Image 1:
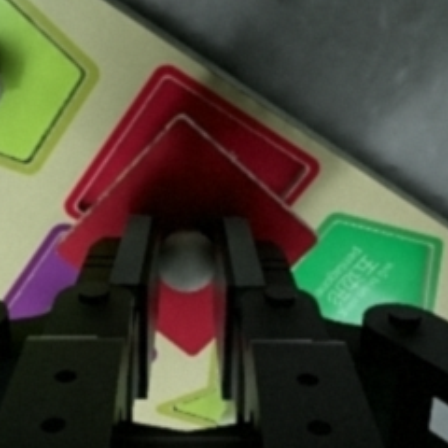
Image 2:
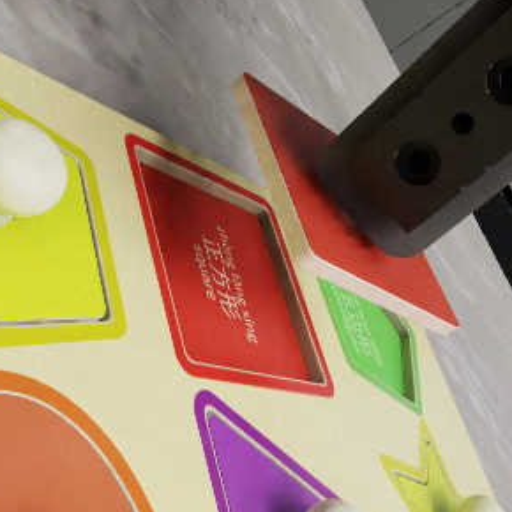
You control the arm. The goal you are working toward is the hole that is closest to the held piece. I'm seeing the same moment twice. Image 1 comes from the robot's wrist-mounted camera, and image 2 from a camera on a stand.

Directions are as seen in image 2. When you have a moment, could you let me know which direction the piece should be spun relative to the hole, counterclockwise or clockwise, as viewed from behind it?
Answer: Counterclockwise
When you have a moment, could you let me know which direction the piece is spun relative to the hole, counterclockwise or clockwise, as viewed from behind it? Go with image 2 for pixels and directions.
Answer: Clockwise
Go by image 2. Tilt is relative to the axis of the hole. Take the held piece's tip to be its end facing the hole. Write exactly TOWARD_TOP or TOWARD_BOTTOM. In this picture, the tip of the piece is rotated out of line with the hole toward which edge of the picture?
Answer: TOWARD_BOTTOM
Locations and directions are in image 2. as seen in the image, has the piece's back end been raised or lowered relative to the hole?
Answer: it's been raised.
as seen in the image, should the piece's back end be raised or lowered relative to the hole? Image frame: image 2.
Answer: it should be lowered.
